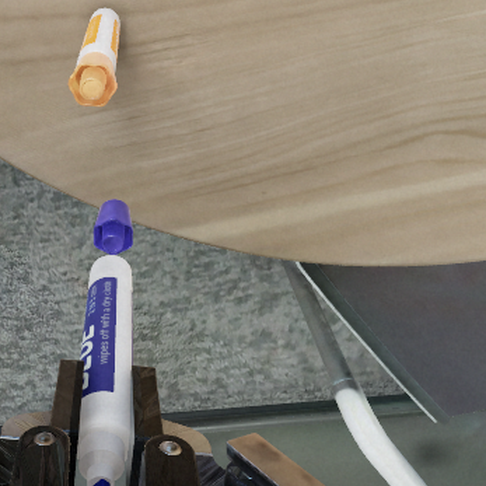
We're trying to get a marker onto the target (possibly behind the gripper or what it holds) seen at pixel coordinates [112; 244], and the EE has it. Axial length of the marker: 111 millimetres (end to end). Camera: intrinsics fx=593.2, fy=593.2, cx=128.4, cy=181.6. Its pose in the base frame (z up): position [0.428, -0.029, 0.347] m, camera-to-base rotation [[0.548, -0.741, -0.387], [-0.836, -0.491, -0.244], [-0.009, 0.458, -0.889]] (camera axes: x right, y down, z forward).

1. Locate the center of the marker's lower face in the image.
(111, 272)

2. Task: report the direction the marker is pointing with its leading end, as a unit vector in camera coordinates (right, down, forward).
[0.00, -0.37, 0.93]

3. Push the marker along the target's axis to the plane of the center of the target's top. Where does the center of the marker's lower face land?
(113, 240)

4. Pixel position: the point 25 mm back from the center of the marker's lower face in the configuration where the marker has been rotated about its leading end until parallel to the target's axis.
(108, 312)

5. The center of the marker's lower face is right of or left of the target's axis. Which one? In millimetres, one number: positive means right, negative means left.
0.0

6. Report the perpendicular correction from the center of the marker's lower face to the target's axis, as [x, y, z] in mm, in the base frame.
[-2.0, -1.1, 0.0]

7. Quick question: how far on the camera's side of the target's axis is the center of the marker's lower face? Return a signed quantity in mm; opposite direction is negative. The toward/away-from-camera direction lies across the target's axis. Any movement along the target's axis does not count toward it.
+2.3

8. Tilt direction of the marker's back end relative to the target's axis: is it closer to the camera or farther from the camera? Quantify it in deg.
5° closer

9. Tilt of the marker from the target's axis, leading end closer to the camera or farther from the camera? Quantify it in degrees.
5° farther

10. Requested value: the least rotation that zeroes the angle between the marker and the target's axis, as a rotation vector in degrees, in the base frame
[2, -5, 0]

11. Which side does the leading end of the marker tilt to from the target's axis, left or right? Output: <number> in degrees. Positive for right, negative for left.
0
